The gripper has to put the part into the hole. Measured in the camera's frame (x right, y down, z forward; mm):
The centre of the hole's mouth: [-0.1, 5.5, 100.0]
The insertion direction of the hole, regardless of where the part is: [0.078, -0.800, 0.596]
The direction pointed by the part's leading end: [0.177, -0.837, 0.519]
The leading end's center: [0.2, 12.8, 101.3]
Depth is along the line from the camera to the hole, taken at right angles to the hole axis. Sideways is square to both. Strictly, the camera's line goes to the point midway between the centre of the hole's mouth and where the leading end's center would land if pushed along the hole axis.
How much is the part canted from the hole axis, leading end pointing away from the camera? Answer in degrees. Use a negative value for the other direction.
-5
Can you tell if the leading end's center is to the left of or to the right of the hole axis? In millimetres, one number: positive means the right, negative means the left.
0.9
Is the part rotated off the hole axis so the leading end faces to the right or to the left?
right
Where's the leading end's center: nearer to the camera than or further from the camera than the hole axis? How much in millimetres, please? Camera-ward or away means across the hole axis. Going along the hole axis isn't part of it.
5.4 mm further
